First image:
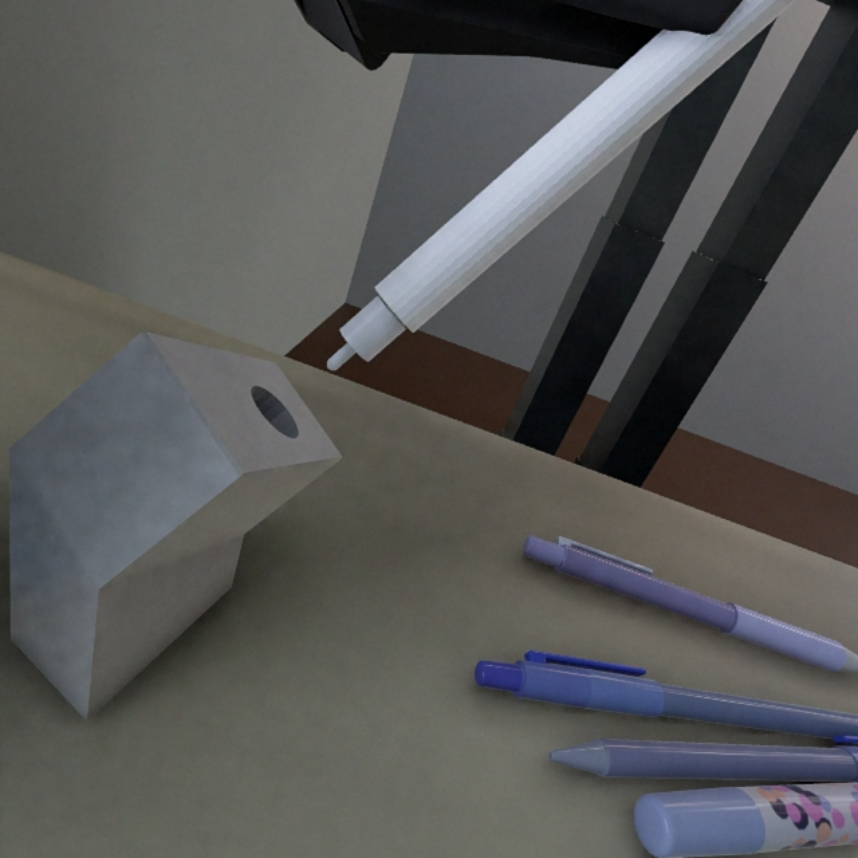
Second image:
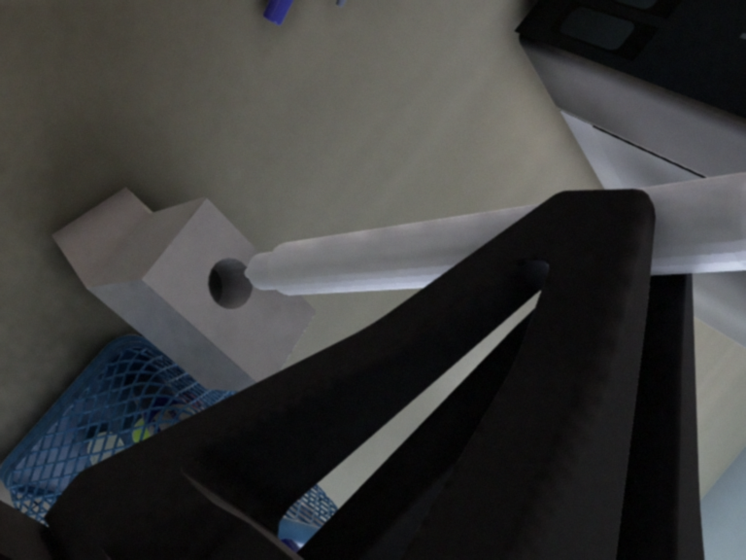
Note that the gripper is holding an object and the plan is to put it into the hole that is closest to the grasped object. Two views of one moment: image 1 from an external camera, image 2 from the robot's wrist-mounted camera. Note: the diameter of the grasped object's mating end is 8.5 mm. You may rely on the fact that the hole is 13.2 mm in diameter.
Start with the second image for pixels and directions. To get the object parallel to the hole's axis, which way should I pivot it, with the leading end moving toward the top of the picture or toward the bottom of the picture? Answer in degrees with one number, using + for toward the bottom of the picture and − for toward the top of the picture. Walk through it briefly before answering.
Leading end at [246, 273]
50 mm back along its center line: [387, 258]
If it were straight, that would be at [394, 252]
The difference has a component of 5.4 px toward the bottom of the picture
At about 5.29 px/mm, that's 5.4 / 5.29 = 1.0 mm
Its rear end leans asin(1.0 / 50) = 1° that way, so its leading end points toward the top of the picture
Answer: 1
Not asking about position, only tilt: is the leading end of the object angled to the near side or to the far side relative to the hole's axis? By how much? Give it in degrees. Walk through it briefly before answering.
If it were straight, the object would be seen about 34° from end-on
It's seen about 32° from end-on
Its rear end leans 34 - 32 = 2° to the near side, so its leading end points to the far side
Answer: 2° to the far side
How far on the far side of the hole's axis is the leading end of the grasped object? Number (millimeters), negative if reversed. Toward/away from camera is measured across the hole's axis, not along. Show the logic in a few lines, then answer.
The second image: leading end at [246, 273], hole at [230, 283]
The first image: leading end at [328, 368], hole at [275, 411]
Let g be the gap along the axis, d the offset away from the second image's camera, and s the offset downward in the second image
s ≈ -2.0 mm
In the second image it looks 4.1 mm out along the axis: 0.54 g + 0.84 d + 0.01 s = 4.1
In the first image it looks 13.8 mm out along the axis: 0.94 g - 0.29 d - 0.17 s = 13.8
Solving: g = 13.2 mm, d = -3.6 mm
Answer: -3.6
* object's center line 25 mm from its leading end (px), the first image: [420, 287]
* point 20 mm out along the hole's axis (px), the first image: [351, 350]
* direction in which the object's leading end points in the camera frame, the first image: [-0.76, 0.63, 0.14]
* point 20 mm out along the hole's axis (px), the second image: [276, 277]
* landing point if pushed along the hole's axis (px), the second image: [217, 277]
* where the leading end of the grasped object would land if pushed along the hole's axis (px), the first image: [280, 407]
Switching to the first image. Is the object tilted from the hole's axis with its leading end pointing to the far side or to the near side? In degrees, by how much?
1° to the near side
